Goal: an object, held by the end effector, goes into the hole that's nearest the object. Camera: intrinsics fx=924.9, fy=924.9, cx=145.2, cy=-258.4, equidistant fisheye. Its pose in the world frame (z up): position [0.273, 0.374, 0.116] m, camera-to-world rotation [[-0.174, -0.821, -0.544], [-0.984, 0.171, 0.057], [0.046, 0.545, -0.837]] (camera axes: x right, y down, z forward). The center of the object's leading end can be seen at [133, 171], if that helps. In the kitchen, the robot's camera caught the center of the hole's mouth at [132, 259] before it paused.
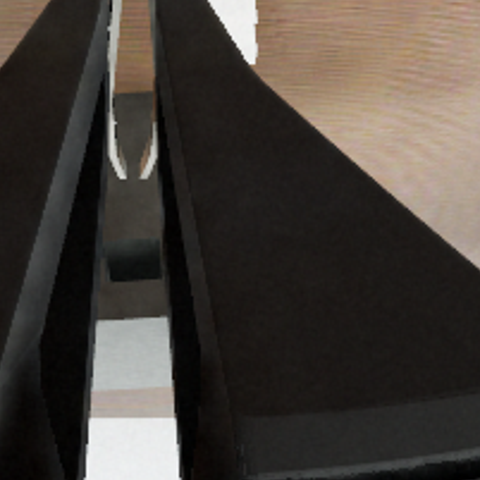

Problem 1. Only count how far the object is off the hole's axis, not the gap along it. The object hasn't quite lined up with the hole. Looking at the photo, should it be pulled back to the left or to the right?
It should be pulled back to the left.

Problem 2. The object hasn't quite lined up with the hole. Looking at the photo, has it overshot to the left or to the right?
It has overshot to the right.

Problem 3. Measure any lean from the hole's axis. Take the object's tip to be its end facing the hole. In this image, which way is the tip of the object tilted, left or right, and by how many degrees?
Left, 3 degrees

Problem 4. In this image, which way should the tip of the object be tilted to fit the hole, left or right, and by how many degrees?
Right, 3 degrees

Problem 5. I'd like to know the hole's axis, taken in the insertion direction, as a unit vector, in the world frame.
[-0.99, 0.13, 0.00]

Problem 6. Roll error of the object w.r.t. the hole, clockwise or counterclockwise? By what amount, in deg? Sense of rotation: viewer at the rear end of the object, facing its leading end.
2 degrees clockwise

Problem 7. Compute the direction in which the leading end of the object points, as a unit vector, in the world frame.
[-0.98, 0.18, -0.02]

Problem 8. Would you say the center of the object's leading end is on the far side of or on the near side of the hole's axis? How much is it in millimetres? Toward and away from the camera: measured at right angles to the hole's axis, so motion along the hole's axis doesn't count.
1.8 mm to the near side

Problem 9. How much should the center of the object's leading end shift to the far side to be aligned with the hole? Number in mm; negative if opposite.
1.8
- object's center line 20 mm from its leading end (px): [133, 102]
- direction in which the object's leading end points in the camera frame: [-0.01, 0.83, 0.56]
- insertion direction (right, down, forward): [0.04, 0.84, 0.55]
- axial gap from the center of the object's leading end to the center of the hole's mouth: 36.9 mm
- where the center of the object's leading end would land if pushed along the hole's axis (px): [143, 267]
